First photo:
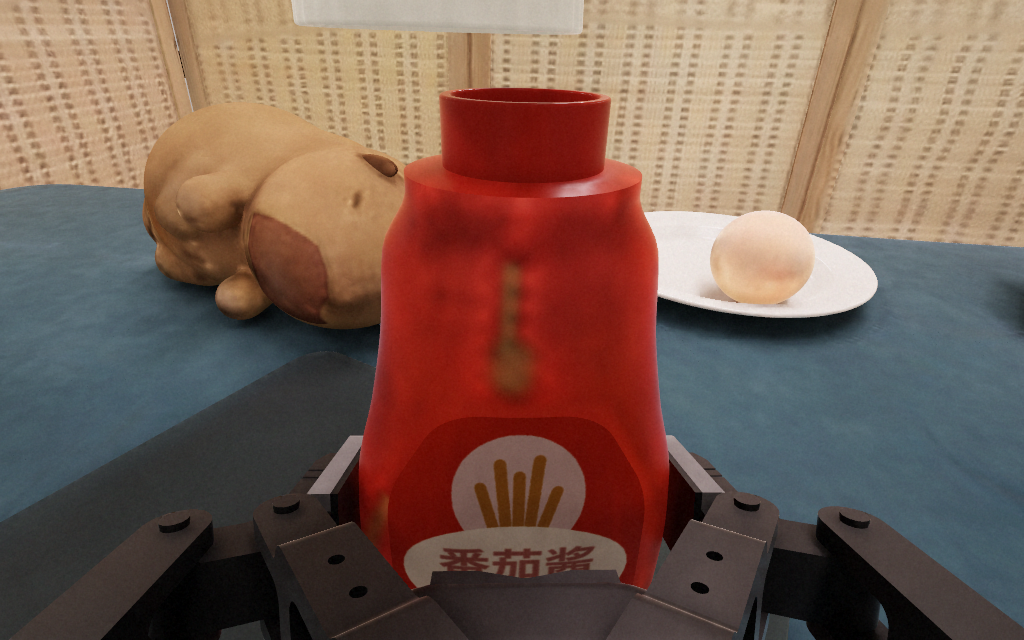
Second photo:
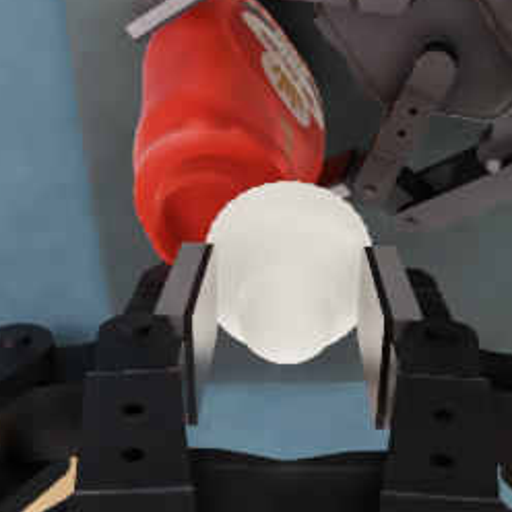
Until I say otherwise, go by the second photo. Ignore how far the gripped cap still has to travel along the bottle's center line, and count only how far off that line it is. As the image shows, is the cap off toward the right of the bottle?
Yes
